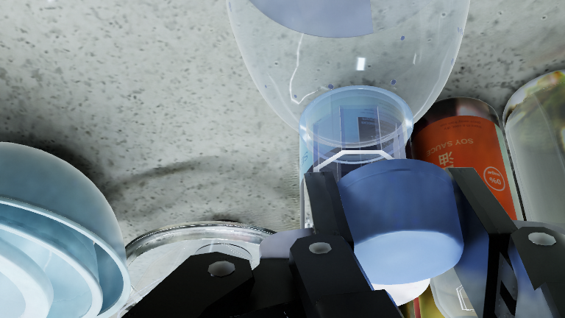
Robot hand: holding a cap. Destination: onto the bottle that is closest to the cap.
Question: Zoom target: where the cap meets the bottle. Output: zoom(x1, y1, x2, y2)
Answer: zoom(270, 80, 500, 310)
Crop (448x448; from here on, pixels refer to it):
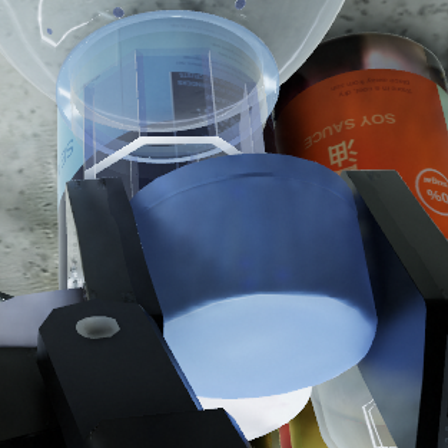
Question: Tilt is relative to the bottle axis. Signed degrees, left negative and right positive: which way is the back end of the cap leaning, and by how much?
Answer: +2°
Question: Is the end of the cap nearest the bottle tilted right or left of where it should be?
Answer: left
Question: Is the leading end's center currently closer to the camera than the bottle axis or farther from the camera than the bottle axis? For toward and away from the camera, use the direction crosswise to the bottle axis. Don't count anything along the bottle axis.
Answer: farther
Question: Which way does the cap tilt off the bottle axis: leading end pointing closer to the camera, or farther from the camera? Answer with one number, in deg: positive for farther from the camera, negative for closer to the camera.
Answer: -4
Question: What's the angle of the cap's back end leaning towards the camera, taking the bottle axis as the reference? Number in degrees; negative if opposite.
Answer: -4
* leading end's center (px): [235, 219]
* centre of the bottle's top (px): [173, 193]
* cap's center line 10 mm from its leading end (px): [245, 288]
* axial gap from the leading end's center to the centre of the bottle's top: 3.6 mm
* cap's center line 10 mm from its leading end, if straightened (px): [242, 285]
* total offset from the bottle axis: 7.8 mm
